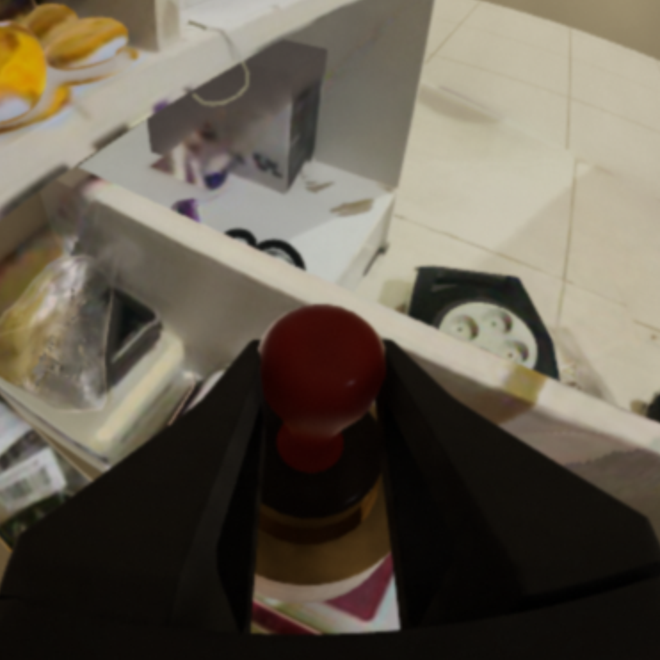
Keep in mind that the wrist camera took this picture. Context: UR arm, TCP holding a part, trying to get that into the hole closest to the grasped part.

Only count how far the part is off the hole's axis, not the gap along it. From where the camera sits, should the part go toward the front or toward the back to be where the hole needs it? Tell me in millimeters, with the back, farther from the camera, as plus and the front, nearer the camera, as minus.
-3 mm
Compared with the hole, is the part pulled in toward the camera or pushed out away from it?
Pushed out
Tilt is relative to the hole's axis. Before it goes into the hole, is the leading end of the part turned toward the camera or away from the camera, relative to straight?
away
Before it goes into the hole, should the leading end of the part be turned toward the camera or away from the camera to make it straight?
toward
